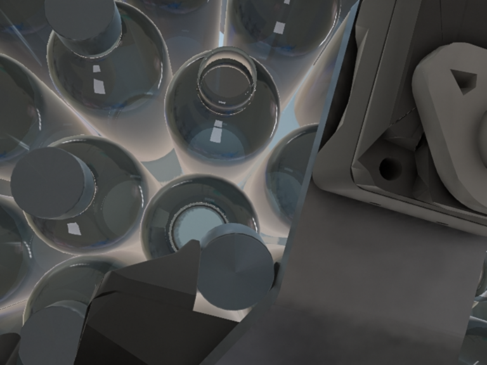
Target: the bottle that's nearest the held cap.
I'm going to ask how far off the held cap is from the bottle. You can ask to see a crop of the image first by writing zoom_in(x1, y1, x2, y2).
zoom_in(130, 120, 340, 330)
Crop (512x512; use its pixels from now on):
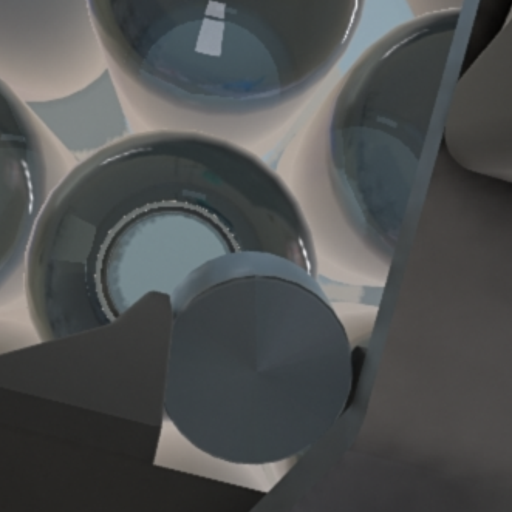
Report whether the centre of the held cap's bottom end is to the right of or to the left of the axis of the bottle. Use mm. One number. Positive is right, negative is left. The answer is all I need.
12.4
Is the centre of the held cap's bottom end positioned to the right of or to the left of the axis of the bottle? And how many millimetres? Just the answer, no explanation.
12.4 mm right
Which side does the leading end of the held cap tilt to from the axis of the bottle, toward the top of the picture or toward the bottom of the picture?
up
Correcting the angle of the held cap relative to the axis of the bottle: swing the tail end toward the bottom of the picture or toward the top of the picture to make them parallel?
up
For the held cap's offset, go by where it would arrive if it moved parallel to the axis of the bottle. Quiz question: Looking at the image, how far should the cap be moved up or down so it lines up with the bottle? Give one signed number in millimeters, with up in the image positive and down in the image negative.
+9.9 mm
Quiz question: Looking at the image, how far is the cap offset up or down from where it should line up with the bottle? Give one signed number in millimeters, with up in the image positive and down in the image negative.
-9.9 mm
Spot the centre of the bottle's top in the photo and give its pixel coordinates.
x=169, y=275
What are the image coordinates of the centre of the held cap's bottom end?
x=247, y=338
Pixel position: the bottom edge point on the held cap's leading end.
x=246, y=425
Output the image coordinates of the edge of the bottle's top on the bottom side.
x=168, y=350
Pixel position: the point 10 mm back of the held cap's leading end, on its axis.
x=252, y=357
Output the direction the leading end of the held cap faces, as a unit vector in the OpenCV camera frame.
[-0.10, -0.13, 0.99]
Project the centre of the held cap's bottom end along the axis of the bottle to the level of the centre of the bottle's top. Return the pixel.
x=244, y=335
